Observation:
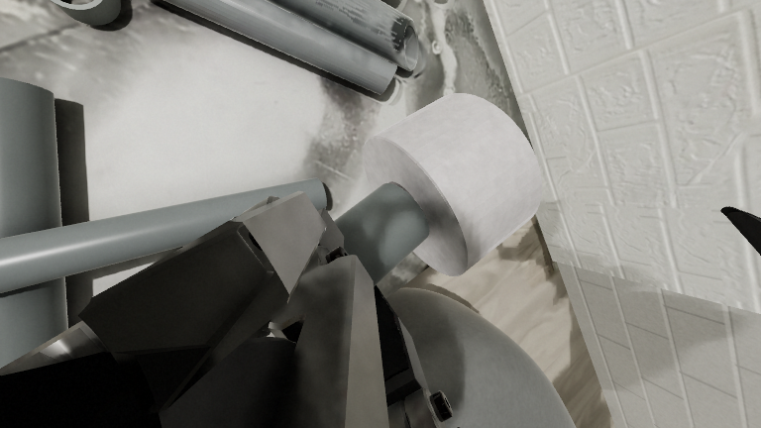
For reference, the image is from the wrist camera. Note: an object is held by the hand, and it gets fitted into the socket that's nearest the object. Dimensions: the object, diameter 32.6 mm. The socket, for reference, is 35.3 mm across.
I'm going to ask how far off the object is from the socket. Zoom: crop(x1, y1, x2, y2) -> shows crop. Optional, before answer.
crop(330, 120, 520, 310)
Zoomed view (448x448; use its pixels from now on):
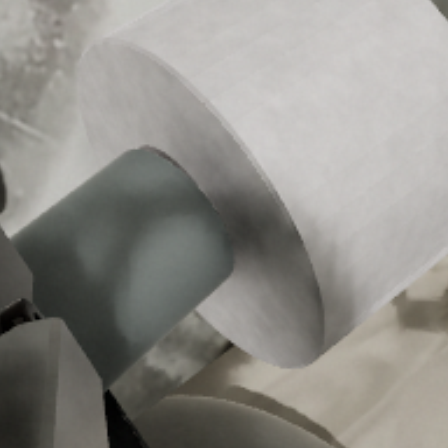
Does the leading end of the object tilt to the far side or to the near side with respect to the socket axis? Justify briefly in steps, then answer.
If it were straight, the object would be seen about 71° from end-on
It's seen about 64° from end-on
Its tail end leans 71 - 64 = 7° to the near side, so its leading end points to the far side
Final answer: Far side
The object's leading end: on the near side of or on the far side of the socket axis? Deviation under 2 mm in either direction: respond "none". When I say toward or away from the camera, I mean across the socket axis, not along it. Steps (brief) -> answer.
Leading end at [173, 216], socket at [181, 213]
Gap along the axis ≈ 7.0 mm
Pushed straight in, it lands at [200, 198]
Its miss has a component of 24.2 px to the near side
Scale that way ≈ 1.67 px/mm
Offset = 24.2 / 1.67 = 14.5 mm
Final answer: Near side
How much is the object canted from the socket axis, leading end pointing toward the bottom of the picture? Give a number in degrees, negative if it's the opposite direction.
-5
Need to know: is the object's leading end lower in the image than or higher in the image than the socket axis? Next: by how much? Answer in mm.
Higher, 0.4 mm
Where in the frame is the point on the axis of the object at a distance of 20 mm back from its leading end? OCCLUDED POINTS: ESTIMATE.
[99, 277]
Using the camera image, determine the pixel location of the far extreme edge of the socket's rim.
[161, 226]
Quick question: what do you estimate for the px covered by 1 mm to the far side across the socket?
1.5
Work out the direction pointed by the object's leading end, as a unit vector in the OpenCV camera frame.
[0.73, -0.58, 0.37]
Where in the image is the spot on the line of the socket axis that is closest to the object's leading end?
[156, 230]
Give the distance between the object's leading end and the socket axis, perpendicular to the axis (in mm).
14.4 mm
